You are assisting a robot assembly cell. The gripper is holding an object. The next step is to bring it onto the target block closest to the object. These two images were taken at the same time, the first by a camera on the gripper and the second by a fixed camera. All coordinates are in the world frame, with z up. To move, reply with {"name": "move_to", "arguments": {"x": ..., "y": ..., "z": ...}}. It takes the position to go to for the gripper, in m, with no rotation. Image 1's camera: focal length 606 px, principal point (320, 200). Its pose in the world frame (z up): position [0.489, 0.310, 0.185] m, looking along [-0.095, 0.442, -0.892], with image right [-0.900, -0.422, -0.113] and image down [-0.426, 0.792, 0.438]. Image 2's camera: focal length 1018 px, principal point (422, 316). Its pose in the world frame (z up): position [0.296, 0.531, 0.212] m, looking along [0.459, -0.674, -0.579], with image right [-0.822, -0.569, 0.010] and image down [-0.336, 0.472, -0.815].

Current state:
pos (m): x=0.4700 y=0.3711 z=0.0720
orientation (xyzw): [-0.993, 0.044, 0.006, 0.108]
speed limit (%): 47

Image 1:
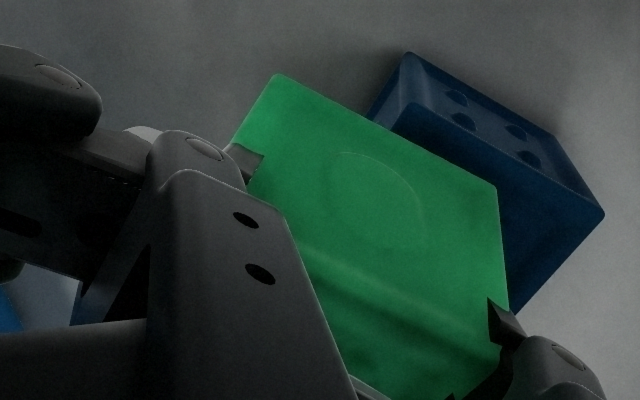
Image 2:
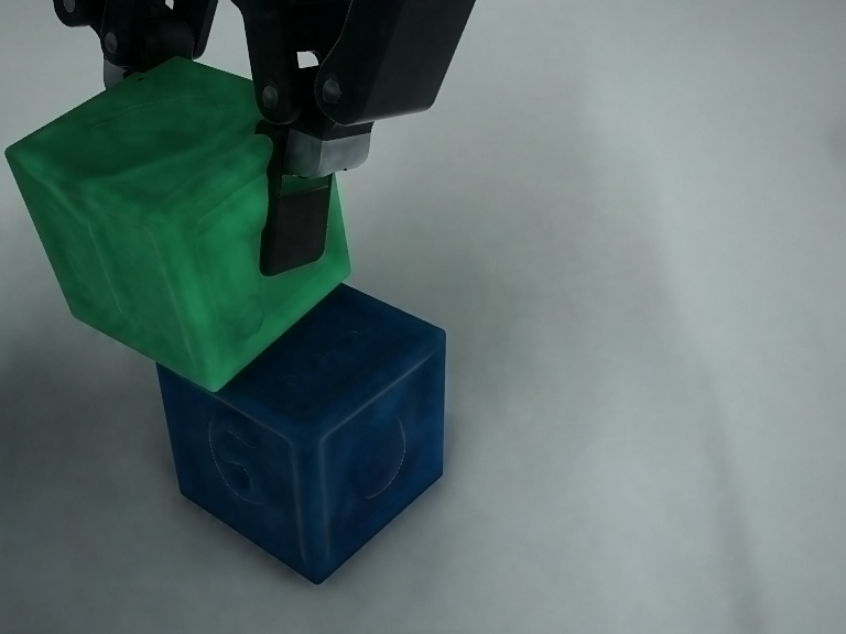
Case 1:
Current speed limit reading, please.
47%

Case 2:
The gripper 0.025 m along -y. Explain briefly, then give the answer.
Now at x=0.4700 y=0.3711 z=0.0720
Move by x=0.0000 y=-0.0250 z=0.0000
x: 0.4700 + 0.0000 = 0.4700
y: 0.3711 - 0.0250 = 0.3461
z: 0.0720 + 0.0000 = 0.0720
Answer: {"name": "move_to", "arguments": {"x": 0.4700, "y": 0.3461, "z": 0.0720}}

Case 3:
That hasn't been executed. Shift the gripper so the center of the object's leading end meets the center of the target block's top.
{"name": "move_to", "arguments": {"x": 0.4422, "y": 0.3680, "z": 0.0683}}
